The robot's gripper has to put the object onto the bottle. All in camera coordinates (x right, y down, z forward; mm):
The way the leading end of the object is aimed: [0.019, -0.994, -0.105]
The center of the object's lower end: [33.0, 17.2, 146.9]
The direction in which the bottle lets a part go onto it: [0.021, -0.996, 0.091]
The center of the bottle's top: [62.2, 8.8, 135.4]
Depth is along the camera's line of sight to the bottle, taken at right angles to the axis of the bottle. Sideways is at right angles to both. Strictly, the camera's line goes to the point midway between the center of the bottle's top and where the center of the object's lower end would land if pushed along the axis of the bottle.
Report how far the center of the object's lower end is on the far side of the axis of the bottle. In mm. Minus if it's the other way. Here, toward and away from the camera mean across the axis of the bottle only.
2

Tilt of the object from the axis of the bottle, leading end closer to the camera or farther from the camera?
Closer

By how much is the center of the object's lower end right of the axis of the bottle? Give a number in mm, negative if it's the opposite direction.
-31

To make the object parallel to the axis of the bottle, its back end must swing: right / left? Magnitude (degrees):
3.5 degrees right
